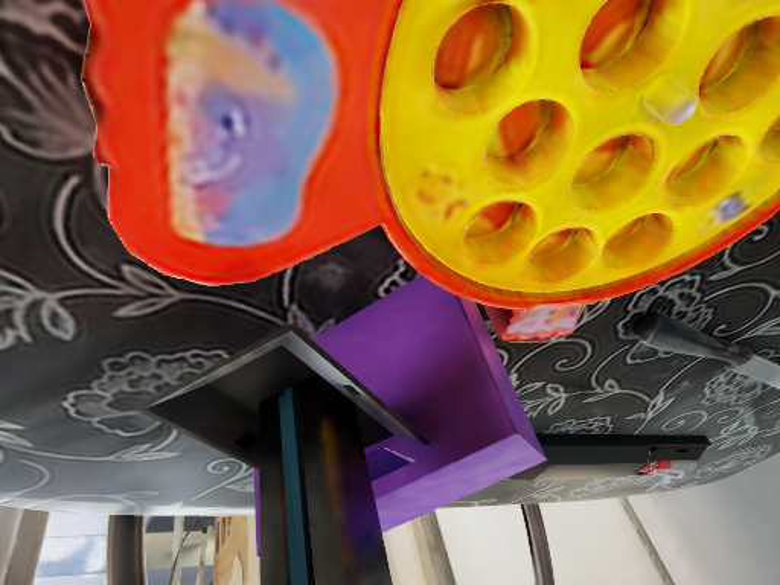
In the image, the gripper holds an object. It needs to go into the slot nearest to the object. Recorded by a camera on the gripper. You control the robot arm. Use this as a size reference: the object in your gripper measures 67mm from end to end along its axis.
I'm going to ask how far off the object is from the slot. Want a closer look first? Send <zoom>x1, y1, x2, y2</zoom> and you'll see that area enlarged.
<zoom>150, 175, 560, 585</zoom>
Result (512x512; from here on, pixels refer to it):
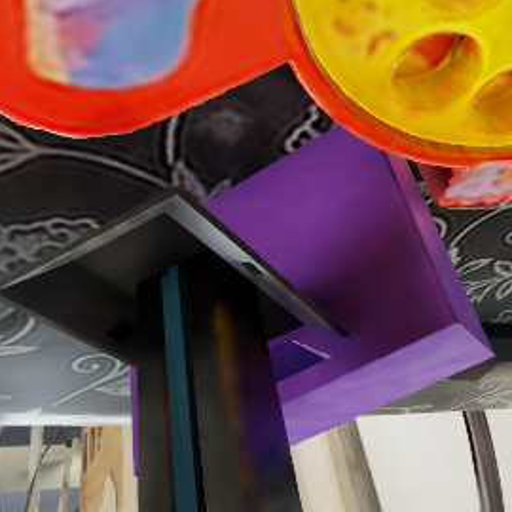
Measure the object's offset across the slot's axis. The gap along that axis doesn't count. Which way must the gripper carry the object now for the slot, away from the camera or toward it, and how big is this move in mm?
Away from the camera, 3.1 mm.
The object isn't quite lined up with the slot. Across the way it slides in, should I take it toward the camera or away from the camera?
away
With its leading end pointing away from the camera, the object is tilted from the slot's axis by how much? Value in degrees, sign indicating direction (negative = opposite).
1
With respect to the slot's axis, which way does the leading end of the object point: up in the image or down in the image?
Down
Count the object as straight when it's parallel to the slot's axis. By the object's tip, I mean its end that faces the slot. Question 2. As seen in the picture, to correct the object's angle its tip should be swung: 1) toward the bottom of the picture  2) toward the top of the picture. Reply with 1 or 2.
2
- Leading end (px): (271, 353)
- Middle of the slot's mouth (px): (255, 374)
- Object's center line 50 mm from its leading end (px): (139, 264)
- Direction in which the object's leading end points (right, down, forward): [0.46, 0.56, 0.69]
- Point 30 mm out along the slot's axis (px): (175, 339)
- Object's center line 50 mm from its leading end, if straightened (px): (125, 281)
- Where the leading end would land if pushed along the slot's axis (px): (274, 354)
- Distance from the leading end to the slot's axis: 6.7 mm
